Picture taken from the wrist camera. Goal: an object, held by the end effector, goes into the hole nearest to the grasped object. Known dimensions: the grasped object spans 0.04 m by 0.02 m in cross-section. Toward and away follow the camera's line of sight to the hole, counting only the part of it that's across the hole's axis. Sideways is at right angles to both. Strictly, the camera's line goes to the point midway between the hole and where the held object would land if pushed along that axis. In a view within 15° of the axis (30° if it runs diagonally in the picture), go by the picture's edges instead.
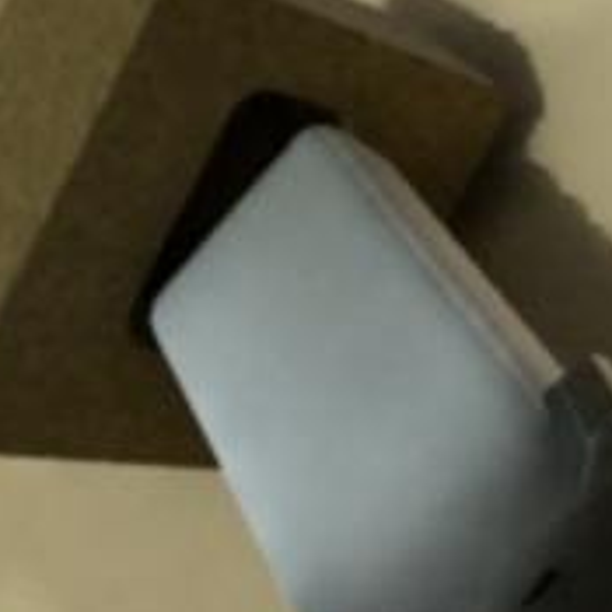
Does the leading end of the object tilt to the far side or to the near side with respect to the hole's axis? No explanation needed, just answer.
near side
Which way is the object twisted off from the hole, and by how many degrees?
Clockwise, 10.6°
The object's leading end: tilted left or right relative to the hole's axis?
right
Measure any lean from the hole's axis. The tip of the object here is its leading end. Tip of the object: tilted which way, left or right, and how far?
7.3° to the right
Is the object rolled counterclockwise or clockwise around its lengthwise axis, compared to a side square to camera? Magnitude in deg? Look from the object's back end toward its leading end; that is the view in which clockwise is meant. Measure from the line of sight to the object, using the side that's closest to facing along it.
counterclockwise, 21.8°
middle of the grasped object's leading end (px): (263, 229)
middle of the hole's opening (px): (243, 228)
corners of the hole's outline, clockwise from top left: (247, 79), (366, 120), (239, 361), (112, 343)
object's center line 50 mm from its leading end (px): (430, 485)
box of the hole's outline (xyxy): [112, 79, 366, 361]
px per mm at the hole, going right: 6.8
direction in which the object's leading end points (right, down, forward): [-0.49, -0.50, 0.72]
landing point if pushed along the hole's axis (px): (255, 221)
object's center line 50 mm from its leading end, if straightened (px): (460, 437)
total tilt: 8.1°
